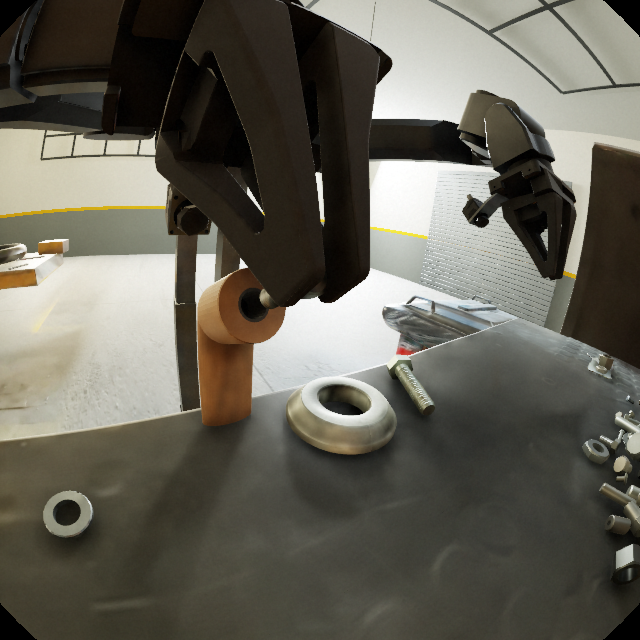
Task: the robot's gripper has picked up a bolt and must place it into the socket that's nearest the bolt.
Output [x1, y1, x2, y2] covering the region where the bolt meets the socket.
[190, 240, 290, 340]
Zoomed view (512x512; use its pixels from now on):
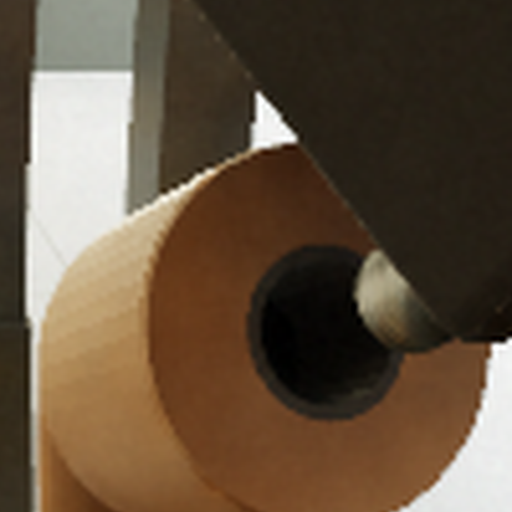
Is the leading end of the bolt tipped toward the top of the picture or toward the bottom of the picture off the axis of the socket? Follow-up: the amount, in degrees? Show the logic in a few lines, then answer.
Leading end at [400, 302]
10 mm back along its center line: [492, 251]
If it were straight, that would be at [504, 274]
The difference has a component of 25.6 px toward the top of the picture
At about 21.29 px/mm, that's 25.6 / 21.29 = 1.2 mm
Its back end leans asin(1.2 / 10) = 7° that way, so its leading end points toward the bottom of the picture
Final answer: Down, 7°
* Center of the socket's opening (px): [328, 332]
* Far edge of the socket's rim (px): [390, 315]
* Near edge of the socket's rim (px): [263, 350]
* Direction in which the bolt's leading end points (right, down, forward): [-0.58, 0.18, 0.80]
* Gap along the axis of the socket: 8.9 mm
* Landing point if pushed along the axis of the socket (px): [324, 323]
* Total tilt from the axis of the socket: 7°
